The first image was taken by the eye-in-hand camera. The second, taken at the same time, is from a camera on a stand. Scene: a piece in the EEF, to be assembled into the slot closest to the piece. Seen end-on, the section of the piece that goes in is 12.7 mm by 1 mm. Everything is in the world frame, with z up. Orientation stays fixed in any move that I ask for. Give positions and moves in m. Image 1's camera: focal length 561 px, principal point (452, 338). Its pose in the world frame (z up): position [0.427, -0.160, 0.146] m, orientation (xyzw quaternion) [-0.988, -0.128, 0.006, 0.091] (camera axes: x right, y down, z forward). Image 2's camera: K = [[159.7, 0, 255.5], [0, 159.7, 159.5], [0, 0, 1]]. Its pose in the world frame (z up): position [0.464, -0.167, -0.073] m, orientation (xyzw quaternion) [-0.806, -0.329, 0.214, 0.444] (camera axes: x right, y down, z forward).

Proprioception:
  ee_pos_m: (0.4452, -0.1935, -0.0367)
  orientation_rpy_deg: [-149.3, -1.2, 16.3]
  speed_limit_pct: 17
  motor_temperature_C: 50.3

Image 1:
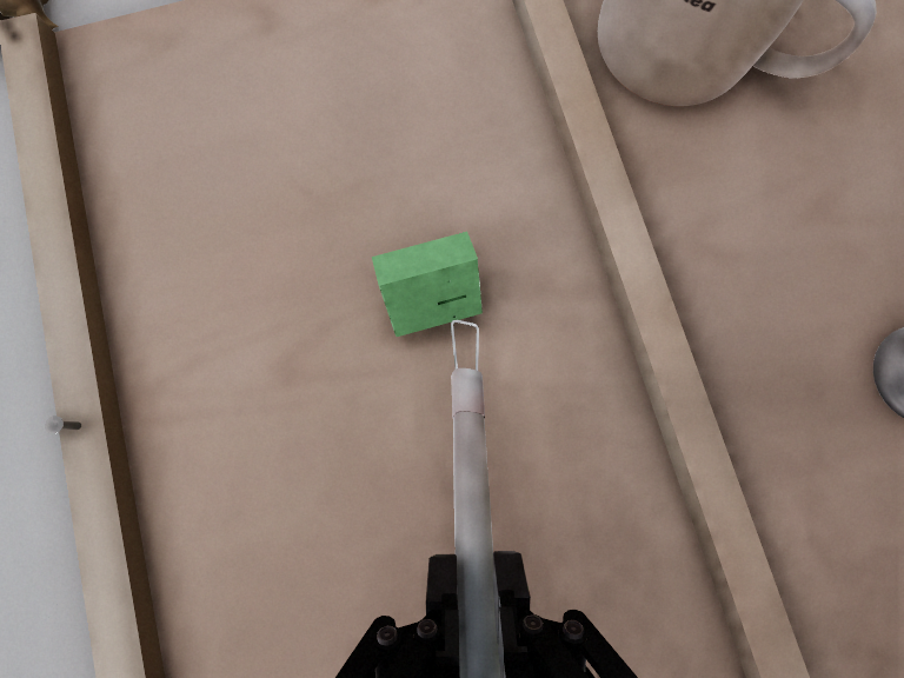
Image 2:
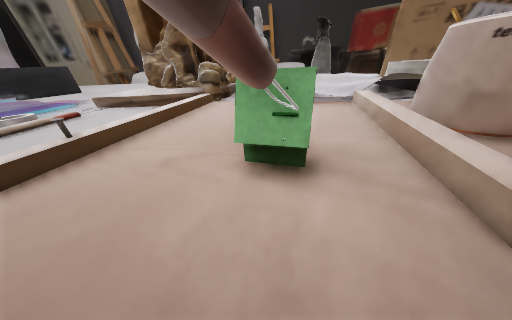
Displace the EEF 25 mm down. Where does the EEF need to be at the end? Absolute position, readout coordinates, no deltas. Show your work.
Now at (0.4452, -0.1935, -0.0367)
Move by (0.0000, 0.0000, -0.0250)
x: 0.4452 + 0.0000 = 0.4452
y: -0.1935 + 0.0000 = -0.1935
z: -0.0367 - 0.0250 = -0.0617
Answer: (0.4452, -0.1935, -0.0617)
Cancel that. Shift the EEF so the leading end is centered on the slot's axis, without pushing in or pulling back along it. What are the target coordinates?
(0.4438, -0.1952, -0.0385)
